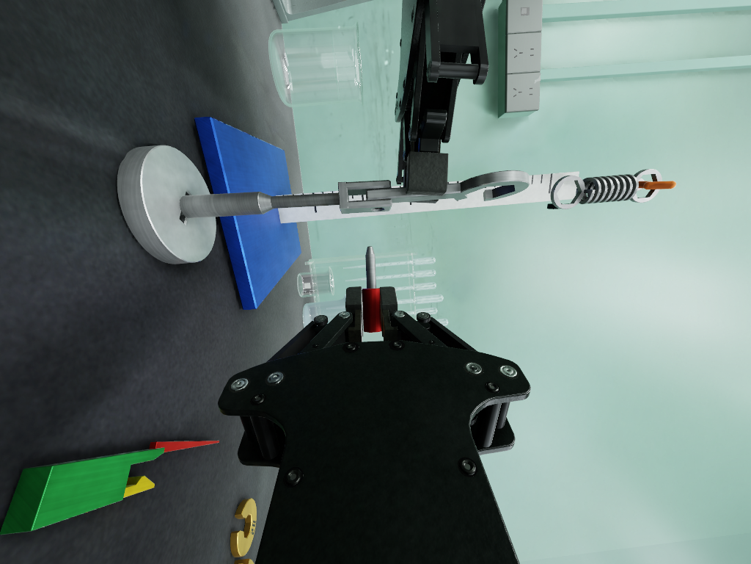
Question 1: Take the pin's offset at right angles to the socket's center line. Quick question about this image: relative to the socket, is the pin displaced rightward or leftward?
It's displaced leftward.
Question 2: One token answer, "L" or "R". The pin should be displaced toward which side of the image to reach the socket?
R
